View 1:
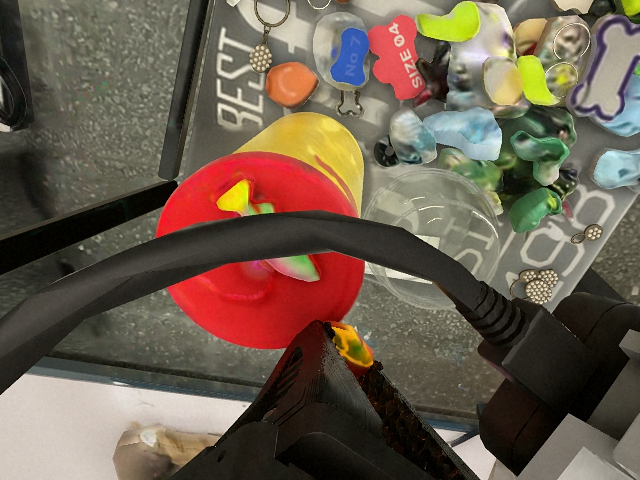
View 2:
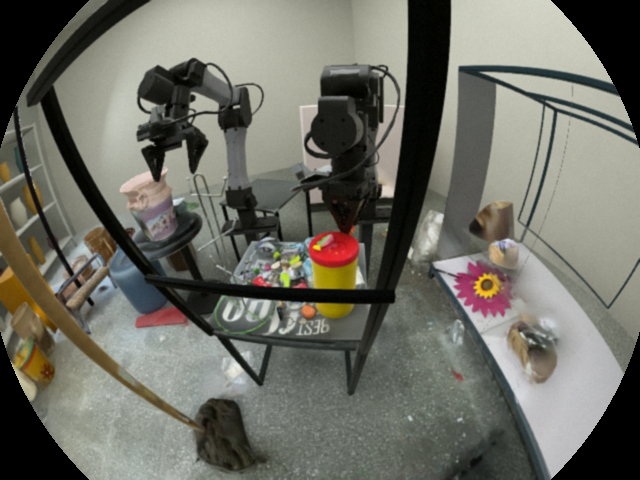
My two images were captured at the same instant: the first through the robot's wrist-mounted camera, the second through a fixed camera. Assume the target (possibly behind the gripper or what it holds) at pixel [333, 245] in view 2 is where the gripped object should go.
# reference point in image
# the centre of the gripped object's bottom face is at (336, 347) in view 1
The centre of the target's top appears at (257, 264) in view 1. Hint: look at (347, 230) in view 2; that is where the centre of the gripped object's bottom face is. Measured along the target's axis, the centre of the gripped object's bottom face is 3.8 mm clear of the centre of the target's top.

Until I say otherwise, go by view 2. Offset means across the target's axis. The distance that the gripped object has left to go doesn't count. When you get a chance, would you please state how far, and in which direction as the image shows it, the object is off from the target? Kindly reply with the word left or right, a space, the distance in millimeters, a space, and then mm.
right 25 mm
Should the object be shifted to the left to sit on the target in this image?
Yes
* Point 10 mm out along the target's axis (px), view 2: (333, 240)
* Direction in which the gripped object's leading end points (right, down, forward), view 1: [0.09, -0.40, 0.91]
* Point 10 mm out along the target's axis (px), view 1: (252, 276)
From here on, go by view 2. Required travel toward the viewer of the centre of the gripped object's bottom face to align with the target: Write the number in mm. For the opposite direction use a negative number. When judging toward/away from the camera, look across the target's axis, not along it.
42
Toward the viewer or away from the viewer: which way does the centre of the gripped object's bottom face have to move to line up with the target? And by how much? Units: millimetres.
Toward, 42 mm
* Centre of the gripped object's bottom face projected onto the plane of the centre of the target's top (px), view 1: (337, 342)
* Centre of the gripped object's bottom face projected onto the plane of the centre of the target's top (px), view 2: (347, 231)
